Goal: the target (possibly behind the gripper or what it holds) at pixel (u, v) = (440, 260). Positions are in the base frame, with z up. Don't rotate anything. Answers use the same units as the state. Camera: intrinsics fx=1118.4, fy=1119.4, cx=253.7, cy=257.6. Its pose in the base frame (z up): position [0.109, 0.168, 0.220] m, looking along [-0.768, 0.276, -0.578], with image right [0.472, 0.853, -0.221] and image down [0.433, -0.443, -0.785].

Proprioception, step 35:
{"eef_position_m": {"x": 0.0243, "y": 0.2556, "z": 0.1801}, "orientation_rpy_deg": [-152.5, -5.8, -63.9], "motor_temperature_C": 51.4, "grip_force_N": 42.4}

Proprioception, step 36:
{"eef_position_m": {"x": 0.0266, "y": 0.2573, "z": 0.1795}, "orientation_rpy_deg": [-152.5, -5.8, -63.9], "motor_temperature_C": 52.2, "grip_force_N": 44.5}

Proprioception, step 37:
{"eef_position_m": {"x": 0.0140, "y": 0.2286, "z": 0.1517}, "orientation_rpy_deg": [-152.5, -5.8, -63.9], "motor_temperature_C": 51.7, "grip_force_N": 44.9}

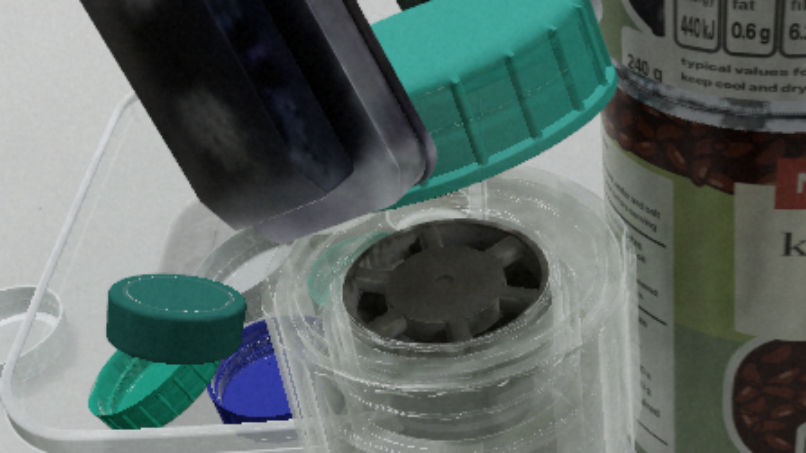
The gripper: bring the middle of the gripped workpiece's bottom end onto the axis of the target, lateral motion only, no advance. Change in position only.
{"x": -0.0020, "y": -0.0015, "z": 0.0000}
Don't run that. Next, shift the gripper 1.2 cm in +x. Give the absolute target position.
{"x": 0.0260, "y": 0.2286, "z": 0.1517}
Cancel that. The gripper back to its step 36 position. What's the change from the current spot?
{"x": 0.0126, "y": 0.0287, "z": 0.0278}
